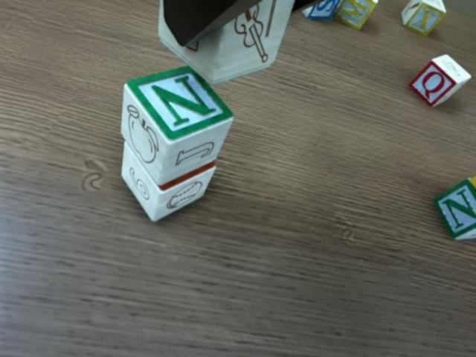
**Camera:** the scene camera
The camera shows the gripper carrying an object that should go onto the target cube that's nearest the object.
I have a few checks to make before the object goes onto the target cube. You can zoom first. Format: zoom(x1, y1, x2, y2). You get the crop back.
zoom(90, 0, 340, 250)
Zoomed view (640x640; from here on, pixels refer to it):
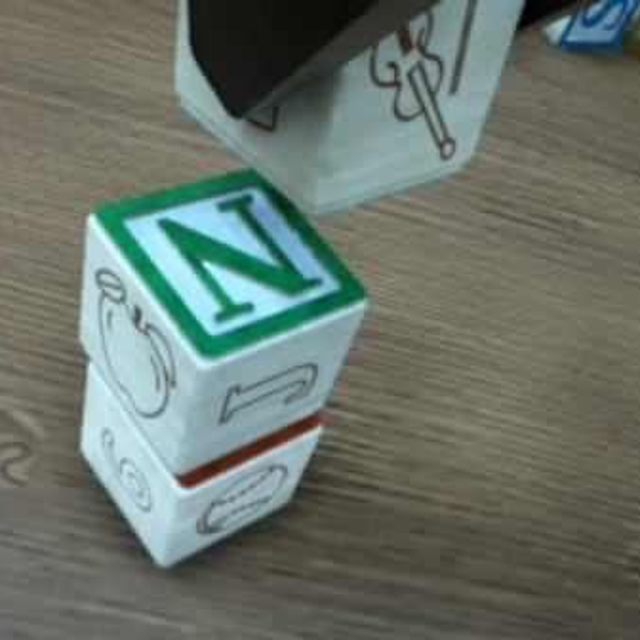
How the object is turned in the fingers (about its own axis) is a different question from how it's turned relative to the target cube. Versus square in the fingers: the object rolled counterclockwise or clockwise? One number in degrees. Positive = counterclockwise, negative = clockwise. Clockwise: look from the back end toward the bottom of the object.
-1
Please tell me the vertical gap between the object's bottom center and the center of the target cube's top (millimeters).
15.1 mm
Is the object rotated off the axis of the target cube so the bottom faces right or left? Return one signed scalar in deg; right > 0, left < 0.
6
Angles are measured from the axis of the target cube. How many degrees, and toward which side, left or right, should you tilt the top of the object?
6 degrees, right
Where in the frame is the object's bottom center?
(324, 136)
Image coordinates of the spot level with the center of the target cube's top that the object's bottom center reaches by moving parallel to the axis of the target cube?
(297, 218)
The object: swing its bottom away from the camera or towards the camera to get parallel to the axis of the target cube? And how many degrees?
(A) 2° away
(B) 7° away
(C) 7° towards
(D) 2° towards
B
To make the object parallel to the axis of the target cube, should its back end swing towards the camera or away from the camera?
Towards
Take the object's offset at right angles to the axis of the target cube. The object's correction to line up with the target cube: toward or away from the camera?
Toward
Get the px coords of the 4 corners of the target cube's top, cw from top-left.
(88, 207), (260, 164), (371, 295), (204, 360)
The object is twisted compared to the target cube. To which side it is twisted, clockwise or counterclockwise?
Counterclockwise
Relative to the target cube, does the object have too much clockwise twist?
No.
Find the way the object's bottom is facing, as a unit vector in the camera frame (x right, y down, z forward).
[-0.23, 0.65, 0.73]
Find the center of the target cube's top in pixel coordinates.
(235, 253)
